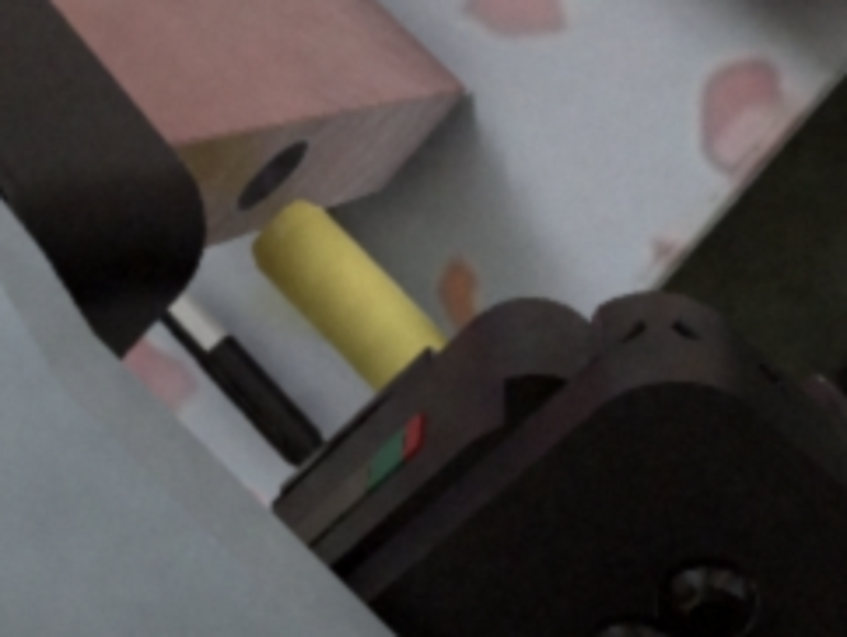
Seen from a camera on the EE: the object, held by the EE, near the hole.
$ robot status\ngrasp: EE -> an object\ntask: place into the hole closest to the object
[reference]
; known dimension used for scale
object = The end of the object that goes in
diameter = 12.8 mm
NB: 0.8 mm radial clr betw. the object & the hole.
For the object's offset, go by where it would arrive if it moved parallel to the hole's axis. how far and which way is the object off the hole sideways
5 mm left
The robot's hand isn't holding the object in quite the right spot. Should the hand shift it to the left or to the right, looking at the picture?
It should shift it to the right.
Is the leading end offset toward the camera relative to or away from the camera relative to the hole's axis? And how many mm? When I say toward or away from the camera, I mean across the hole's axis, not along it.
3 mm toward
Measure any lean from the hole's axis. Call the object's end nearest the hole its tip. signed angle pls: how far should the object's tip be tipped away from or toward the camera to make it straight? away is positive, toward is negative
+5°
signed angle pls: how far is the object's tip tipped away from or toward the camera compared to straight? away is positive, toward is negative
-5°
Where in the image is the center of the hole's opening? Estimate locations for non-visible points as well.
(272, 176)
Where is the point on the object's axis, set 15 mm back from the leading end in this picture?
(346, 298)
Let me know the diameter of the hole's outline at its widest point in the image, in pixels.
97
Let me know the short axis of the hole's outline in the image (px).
25
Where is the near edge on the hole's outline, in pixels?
(263, 166)
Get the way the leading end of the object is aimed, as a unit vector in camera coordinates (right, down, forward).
[-0.68, -0.72, 0.11]
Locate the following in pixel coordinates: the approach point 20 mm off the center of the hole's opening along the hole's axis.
(365, 272)
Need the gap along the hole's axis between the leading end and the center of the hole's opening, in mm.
6
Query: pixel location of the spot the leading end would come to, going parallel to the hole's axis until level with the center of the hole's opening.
(246, 194)
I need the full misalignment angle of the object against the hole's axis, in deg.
5
